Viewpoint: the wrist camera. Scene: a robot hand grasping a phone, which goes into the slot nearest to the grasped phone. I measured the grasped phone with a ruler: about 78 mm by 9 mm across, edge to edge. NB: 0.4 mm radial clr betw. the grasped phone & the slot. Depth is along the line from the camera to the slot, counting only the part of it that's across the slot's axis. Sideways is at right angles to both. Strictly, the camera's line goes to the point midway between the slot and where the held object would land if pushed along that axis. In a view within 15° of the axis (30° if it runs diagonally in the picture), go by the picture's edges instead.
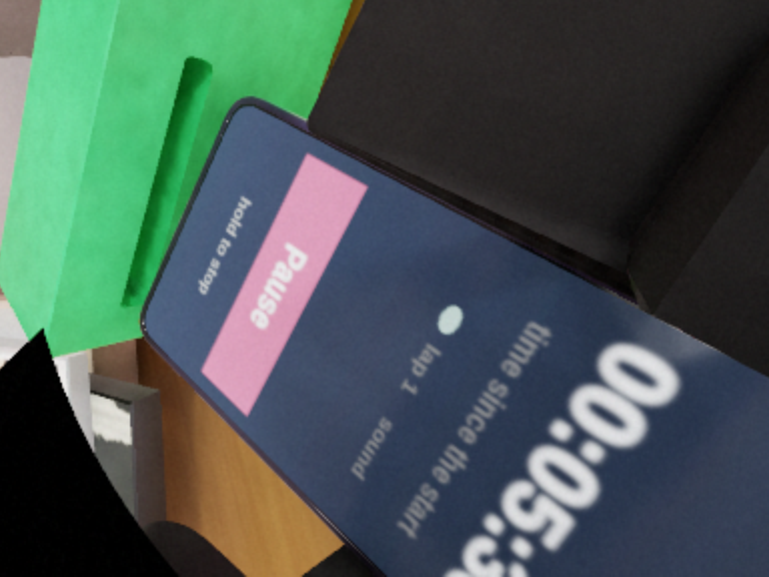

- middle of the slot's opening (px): (164,192)
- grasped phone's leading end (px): (189,214)
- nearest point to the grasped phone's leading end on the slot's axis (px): (179,205)
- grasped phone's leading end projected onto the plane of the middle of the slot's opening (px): (175,202)
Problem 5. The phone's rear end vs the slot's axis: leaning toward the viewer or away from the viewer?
away
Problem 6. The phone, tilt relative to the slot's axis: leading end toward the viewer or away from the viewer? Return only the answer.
toward
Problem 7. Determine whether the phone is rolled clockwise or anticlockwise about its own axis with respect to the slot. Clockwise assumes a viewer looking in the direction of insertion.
clockwise
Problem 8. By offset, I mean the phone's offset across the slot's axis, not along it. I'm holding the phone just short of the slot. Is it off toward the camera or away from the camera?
It's off away from the camera.
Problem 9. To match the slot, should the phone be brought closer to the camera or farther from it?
Closer
